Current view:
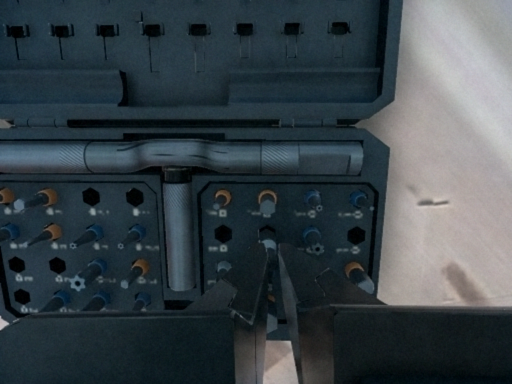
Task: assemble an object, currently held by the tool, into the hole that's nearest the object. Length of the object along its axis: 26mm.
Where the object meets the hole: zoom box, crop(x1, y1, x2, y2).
crop(210, 210, 310, 310)
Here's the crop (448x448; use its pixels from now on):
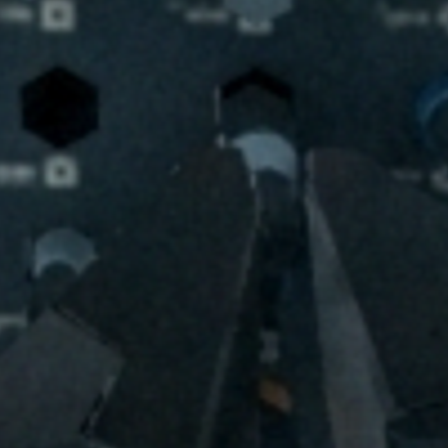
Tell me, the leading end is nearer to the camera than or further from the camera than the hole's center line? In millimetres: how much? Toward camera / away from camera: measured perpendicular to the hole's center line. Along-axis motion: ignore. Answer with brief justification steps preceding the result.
Leading end at [252, 118], hole at [256, 110]
Gap along the axis ≈ 0.6 mm
Pushed straight in, it lands at [252, 115]
Its miss has a component of 5.8 px further from the camera
Scale that way ≈ 10.51 px/mm
Offset = 5.8 / 10.51 = 0.6 mm
Answer: Further, 0.6 mm
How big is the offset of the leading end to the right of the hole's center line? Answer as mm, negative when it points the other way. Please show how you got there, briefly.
Leading end at [252, 118], hole at [256, 110]
Gap along the axis ≈ 0.6 mm
Pushed straight in, it lands at [252, 115]
Its miss has a component of 3.8 px to the left
Scale that way ≈ 11.04 px/mm
Offset = 3.8 / 11.04 = 0.3 mm
Answer: -0.3
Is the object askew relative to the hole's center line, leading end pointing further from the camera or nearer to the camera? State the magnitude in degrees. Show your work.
Leading end at [252, 118]
20 mm back along its center line: [270, 228]
If it were straight, that would be at [252, 208]
The difference has a component of 20.4 px further from the camera
At about 12.43 px/mm, that's 20.4 / 12.43 = 1.6 mm
Its rear end leans asin(1.6 / 20) = 5° that way, so its leading end points nearer to the camera
Answer: Nearer, 5°
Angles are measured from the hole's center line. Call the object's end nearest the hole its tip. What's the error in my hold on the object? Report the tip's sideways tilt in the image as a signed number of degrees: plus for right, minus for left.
-4°
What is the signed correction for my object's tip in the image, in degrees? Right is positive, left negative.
4°
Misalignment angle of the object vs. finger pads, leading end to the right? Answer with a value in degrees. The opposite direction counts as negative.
-1
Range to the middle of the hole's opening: 12.0 cm
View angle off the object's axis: 25°
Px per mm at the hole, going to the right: 11.0
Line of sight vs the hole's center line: 19°
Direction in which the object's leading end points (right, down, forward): [-0.03, -0.27, 0.96]
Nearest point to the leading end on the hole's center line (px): [256, 112]
